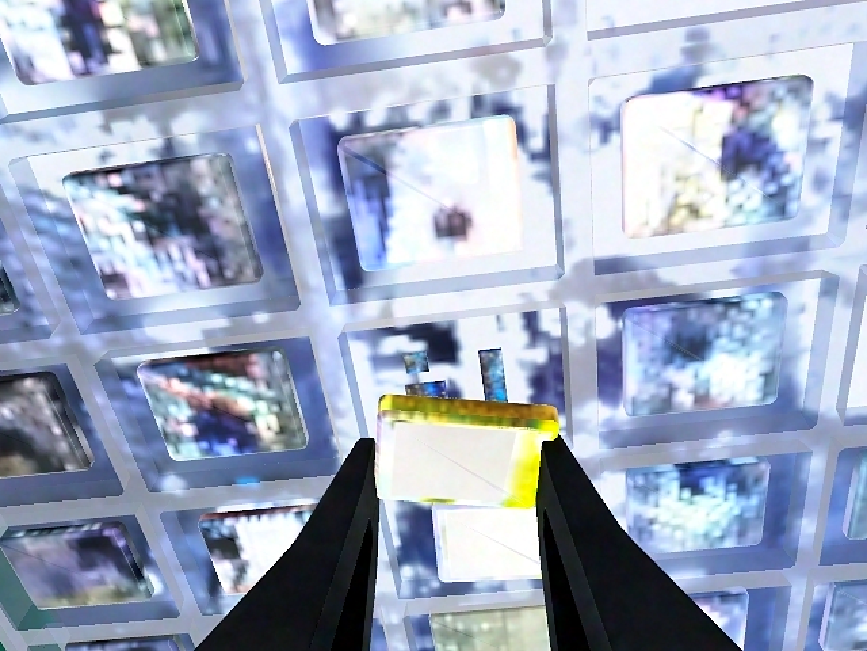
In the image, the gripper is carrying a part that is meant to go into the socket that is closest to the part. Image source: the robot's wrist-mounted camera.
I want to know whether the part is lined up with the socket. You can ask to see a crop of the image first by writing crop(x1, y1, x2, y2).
crop(240, 170, 620, 550)
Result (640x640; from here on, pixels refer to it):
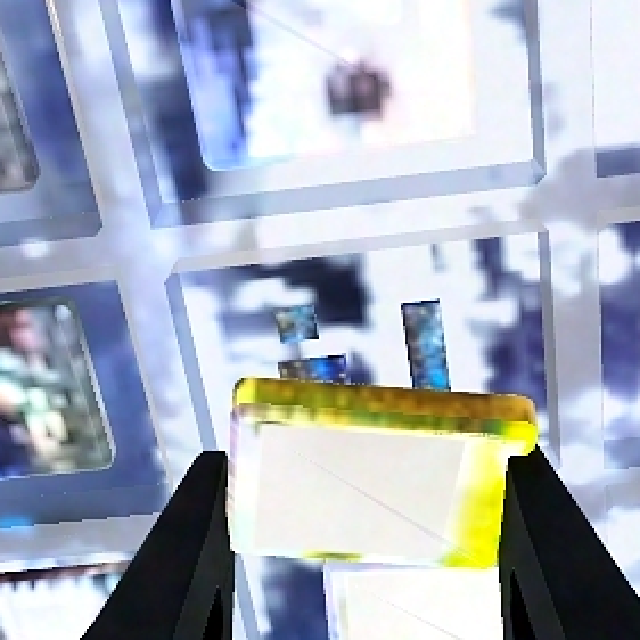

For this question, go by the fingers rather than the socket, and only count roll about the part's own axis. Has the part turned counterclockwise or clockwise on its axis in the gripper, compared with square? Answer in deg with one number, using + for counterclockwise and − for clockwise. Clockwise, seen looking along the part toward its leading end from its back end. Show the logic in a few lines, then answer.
Across its leading end, its midline runs from x=230, y=449 to x=513, y=469
Square in the fingers, that would run from x=231, y=460 to x=515, y=458
So it's rolled about 7° clockwise
So: -7

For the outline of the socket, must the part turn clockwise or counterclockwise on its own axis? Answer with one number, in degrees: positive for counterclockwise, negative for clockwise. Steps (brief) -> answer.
Across its leading end, its midline runs from x=230, y=449 to x=513, y=469
Matched to the socket, that would run from x=233, y=470 to x=516, y=448
So it's rolled about 13° clockwise
So: +13

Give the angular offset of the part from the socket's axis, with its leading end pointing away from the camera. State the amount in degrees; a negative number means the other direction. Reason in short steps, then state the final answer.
If it were straight, the part would be seen about 38° from end-on
It's seen about 51° from end-on
Its back end leans 51 - 38 = 13° away from the camera, so its leading end points toward the camera
So: -13

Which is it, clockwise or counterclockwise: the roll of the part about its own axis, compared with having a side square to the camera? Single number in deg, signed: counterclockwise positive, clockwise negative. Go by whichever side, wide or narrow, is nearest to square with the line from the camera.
-7

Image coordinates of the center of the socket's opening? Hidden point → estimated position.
x=371, y=378

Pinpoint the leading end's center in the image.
x=372, y=459

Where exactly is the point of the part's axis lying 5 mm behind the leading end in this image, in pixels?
x=373, y=495

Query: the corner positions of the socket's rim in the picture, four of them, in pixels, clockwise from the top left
x=161, y=273, x=549, y=230, x=562, y=474, x=215, y=508

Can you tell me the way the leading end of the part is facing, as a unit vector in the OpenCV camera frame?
[0.02, -0.66, 0.75]

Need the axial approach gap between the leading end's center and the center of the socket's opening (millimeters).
16.5 mm

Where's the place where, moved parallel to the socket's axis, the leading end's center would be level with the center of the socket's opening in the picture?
x=370, y=377
